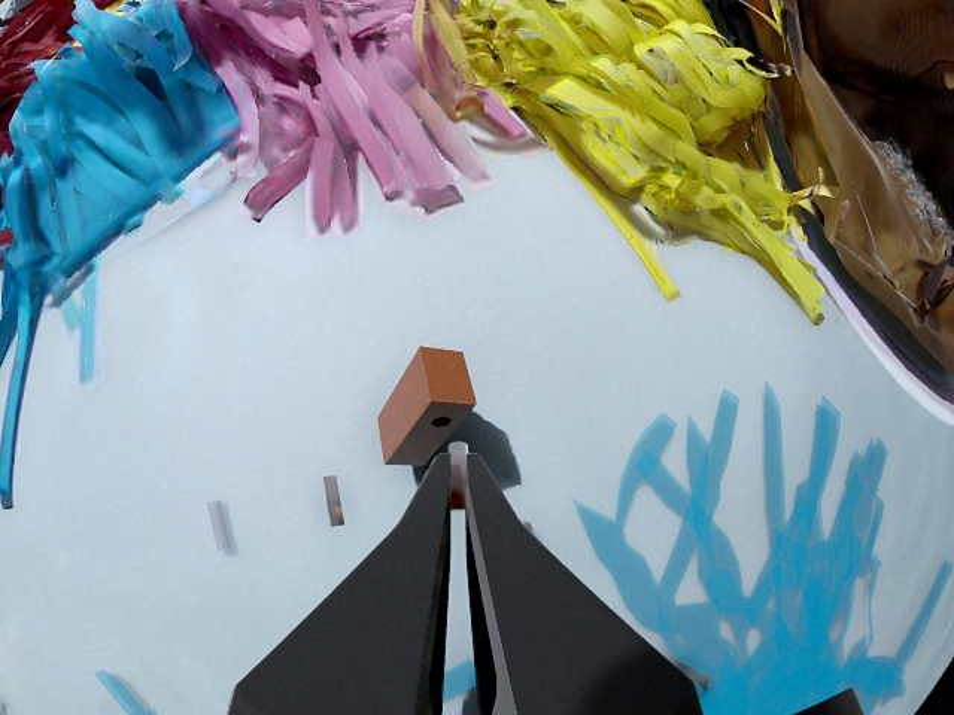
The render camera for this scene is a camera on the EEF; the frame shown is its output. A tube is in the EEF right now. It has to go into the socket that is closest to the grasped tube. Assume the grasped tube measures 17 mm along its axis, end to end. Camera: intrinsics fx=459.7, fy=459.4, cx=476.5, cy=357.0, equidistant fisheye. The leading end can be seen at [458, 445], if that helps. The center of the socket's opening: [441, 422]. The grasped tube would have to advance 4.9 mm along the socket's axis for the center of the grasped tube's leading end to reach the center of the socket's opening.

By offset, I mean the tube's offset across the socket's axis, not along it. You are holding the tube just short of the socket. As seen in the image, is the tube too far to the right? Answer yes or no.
Yes
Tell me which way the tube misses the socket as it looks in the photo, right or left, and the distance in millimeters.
Right, 2.8 millimeters
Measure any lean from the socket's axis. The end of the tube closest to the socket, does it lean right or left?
It leans right.
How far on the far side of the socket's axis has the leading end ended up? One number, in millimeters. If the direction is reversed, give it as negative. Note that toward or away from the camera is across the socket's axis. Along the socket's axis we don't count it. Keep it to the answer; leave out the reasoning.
5.2
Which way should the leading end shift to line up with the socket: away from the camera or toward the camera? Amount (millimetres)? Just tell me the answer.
toward, 5.2 mm
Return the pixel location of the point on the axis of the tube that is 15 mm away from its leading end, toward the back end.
[458, 501]
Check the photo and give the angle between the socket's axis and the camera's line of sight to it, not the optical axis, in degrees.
62°
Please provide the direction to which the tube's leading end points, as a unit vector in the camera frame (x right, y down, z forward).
[-0.02, -0.81, 0.59]
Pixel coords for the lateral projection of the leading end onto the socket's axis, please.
[445, 439]
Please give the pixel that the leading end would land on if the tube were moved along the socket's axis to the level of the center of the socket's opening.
[454, 428]
